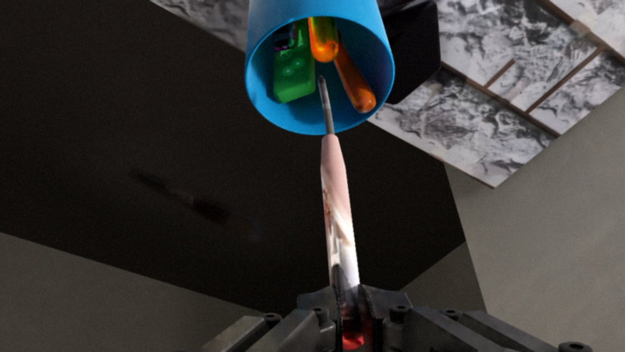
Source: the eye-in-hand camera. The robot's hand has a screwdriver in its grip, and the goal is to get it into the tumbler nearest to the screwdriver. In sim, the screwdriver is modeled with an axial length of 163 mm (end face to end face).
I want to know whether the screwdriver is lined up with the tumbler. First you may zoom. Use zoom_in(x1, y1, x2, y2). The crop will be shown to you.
zoom_in(200, 0, 470, 270)
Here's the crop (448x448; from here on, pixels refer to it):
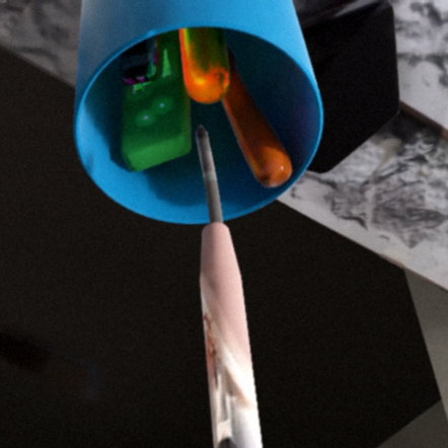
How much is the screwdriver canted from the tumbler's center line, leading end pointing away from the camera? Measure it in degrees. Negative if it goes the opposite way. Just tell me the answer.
1
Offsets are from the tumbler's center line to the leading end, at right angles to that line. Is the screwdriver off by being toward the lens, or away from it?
Toward the lens, 4 mm.
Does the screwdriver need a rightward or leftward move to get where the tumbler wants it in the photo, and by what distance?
Leftward, 1 mm
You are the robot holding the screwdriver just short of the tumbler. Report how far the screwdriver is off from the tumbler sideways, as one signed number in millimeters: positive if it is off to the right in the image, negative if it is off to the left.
+1 mm
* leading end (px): (200, 126)
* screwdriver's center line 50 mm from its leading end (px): (210, 226)
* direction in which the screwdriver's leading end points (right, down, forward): [-0.05, -0.71, 0.71]
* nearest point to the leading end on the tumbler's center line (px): (199, 136)
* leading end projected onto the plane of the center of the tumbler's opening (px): (199, 122)
